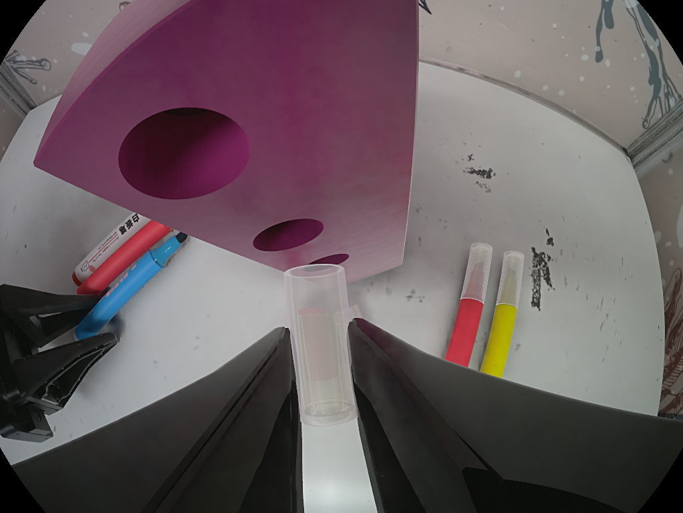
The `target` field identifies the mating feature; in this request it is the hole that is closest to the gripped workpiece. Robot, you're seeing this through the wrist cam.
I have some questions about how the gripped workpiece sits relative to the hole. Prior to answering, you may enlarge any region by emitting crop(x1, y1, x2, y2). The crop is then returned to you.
crop(160, 140, 460, 440)
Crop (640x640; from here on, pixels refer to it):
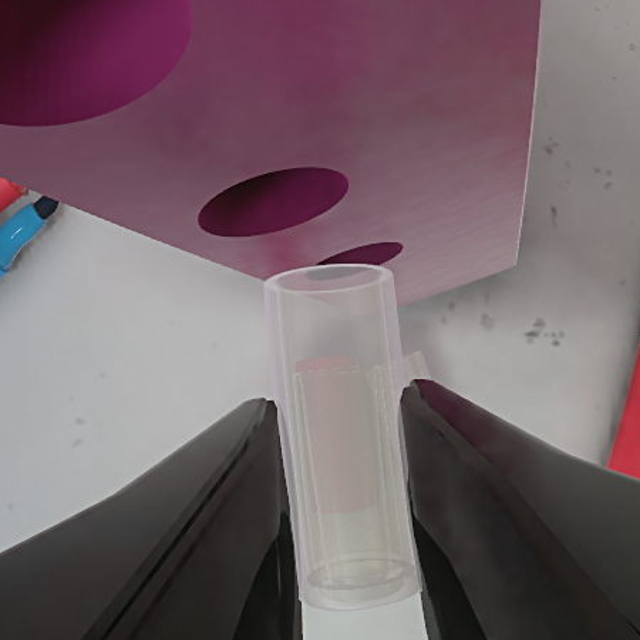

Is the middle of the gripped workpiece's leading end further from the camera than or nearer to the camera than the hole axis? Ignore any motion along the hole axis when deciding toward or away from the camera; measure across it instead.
Further

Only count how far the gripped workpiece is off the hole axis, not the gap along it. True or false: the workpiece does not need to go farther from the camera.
True

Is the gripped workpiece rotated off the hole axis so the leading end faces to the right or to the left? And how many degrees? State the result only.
Right, 11 degrees

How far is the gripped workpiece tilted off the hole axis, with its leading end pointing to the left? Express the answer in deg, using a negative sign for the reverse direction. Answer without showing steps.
-11

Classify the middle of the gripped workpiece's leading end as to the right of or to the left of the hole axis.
Right

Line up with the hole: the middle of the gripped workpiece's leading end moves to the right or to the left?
Left

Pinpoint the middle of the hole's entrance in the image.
(274, 205)

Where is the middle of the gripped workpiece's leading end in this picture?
(328, 279)

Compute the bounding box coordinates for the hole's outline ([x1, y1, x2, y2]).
[197, 167, 348, 237]

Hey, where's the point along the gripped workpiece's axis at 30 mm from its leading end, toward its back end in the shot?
(355, 538)

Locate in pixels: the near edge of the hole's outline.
(263, 174)

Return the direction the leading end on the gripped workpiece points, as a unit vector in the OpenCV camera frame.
[-0.11, -0.96, 0.26]

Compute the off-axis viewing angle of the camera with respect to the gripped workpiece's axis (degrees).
78 degrees

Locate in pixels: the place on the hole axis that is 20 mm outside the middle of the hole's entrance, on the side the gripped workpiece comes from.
(326, 391)

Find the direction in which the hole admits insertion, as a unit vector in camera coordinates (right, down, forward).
[-0.30, -0.92, 0.25]

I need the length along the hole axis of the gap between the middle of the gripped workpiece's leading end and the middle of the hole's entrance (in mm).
7.3 mm

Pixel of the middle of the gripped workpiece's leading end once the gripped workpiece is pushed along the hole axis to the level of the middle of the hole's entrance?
(311, 222)

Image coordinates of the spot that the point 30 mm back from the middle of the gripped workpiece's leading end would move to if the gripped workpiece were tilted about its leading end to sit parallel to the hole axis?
(406, 528)
